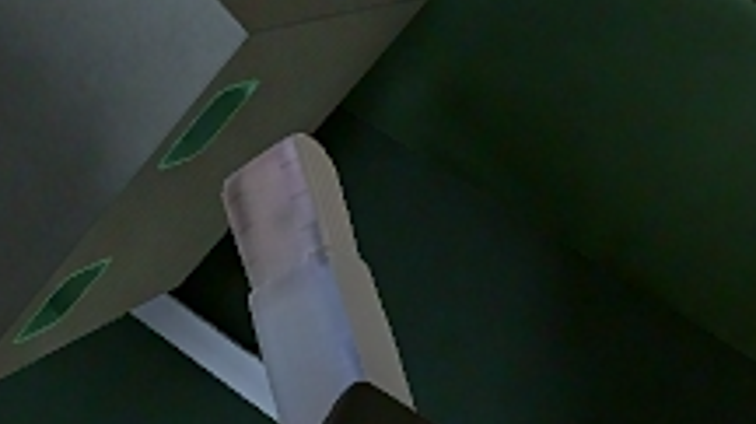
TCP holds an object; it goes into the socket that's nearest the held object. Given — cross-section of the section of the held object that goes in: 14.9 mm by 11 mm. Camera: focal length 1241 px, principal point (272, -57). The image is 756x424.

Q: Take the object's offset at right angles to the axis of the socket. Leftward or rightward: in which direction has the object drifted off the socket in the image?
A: Rightward

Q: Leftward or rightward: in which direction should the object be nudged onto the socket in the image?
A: Leftward

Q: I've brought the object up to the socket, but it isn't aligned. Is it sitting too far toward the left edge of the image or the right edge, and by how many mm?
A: The right edge, 3.4 mm

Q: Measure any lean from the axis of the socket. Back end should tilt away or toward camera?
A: away

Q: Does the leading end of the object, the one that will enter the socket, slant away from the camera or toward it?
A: away

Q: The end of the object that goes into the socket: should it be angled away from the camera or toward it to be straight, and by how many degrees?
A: Toward the camera, 23°

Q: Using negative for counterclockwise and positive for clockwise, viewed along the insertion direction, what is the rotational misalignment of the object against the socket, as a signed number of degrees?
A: +9°

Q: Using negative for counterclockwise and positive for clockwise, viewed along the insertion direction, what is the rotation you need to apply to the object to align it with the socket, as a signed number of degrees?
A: -9°

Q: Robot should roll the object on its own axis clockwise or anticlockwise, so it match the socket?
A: anticlockwise

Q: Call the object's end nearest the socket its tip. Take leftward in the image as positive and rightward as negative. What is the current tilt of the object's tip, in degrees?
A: -22°
